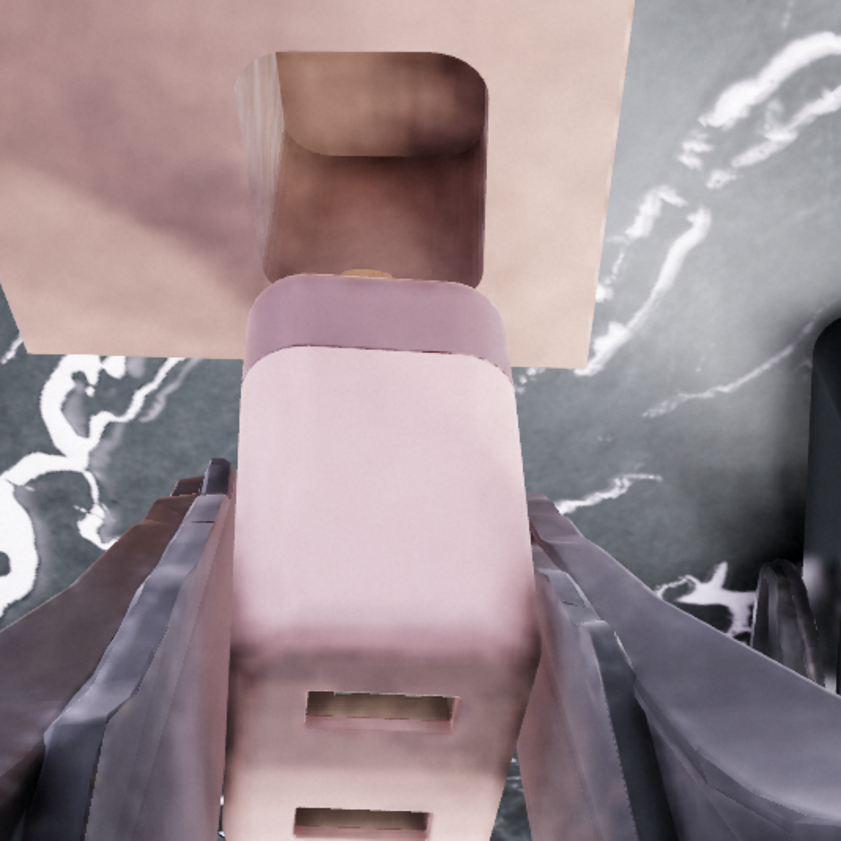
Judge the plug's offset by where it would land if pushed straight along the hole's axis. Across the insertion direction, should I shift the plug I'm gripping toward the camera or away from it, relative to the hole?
I should shift it toward the camera.

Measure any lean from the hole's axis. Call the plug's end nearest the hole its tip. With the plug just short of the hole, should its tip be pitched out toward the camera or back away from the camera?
Out toward the camera

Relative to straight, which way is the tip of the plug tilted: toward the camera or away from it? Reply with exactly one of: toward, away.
away

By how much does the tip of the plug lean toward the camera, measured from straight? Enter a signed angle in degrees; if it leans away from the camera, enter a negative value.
-11°

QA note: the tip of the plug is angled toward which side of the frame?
Left

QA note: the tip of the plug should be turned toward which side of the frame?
Right

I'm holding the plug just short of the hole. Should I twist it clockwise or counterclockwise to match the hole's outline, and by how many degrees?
Counterclockwise, 7 degrees.

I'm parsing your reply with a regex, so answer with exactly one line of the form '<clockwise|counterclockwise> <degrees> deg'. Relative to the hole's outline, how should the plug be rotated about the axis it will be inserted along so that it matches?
counterclockwise 7 deg
